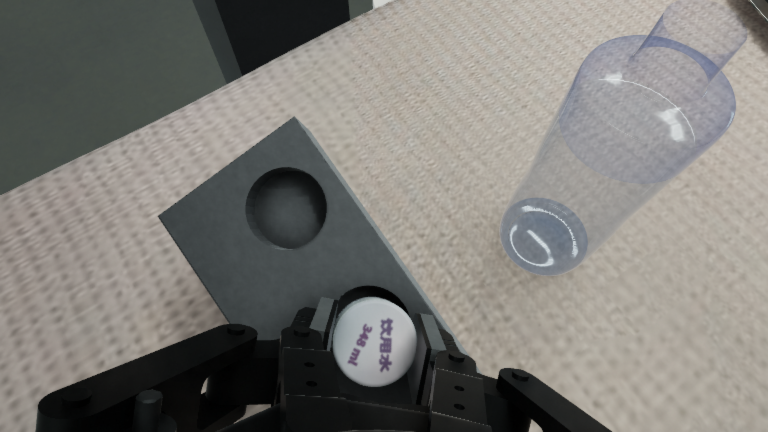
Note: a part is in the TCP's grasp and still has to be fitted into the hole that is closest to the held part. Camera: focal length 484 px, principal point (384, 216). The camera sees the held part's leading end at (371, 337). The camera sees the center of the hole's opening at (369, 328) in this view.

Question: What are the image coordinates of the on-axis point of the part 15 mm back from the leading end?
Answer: (373, 340)
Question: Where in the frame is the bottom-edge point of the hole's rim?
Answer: (368, 371)
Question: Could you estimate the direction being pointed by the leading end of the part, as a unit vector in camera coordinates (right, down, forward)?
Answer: [-0.07, 0.18, 0.98]
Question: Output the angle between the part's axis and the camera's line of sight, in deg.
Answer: 4.7°
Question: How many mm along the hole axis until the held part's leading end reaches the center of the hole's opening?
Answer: Hard to tell when looking along the axis: about 0 to 20 mm. A look from the side would help.
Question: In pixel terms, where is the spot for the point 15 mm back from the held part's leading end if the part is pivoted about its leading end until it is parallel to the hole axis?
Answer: (367, 346)
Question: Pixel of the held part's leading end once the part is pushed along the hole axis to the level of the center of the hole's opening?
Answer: (373, 333)
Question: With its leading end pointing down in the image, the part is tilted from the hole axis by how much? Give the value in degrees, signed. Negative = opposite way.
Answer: 8.0
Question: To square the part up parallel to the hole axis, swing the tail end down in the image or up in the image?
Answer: down
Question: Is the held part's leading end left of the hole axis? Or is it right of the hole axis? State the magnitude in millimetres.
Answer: right, 2 mm
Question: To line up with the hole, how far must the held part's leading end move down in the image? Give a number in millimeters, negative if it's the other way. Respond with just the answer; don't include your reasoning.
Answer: -2
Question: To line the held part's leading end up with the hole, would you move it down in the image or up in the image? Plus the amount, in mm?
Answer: up, 2 mm
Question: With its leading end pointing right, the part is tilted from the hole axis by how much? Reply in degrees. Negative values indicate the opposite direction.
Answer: -8.5
